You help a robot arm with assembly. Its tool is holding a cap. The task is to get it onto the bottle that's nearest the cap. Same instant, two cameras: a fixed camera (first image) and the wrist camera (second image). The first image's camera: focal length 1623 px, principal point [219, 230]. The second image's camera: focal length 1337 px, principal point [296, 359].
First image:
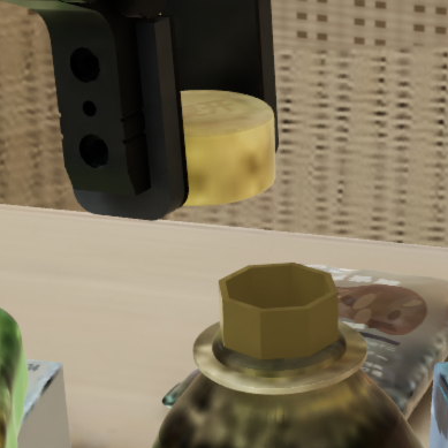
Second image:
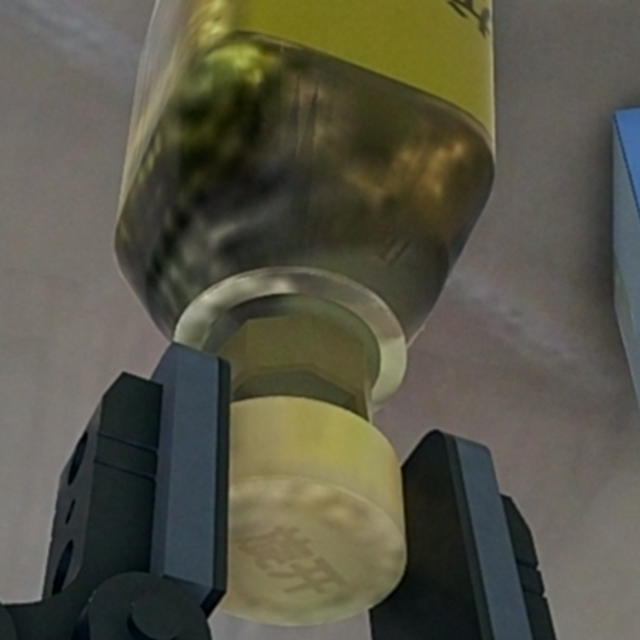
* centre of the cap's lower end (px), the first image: [199, 180]
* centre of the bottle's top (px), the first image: [277, 286]
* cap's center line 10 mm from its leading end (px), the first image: [199, 132]
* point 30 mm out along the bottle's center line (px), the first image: [274, 145]
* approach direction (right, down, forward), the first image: [0.03, 0.93, 0.38]
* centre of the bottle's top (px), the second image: [290, 421]
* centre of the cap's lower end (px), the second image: [283, 470]
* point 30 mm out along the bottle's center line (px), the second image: [282, 587]
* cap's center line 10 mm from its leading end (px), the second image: [280, 533]
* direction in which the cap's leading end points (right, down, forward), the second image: [0.03, -0.71, 0.70]
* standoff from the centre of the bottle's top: 22.8 mm
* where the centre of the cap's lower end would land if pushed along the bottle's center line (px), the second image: [289, 347]
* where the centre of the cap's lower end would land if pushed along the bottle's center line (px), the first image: [203, 286]
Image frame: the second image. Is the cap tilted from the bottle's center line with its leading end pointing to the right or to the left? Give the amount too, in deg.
0°
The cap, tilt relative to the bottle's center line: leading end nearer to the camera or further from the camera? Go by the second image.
nearer
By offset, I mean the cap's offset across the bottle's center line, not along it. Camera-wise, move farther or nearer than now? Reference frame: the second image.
Farther
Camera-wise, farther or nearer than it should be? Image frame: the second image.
Nearer
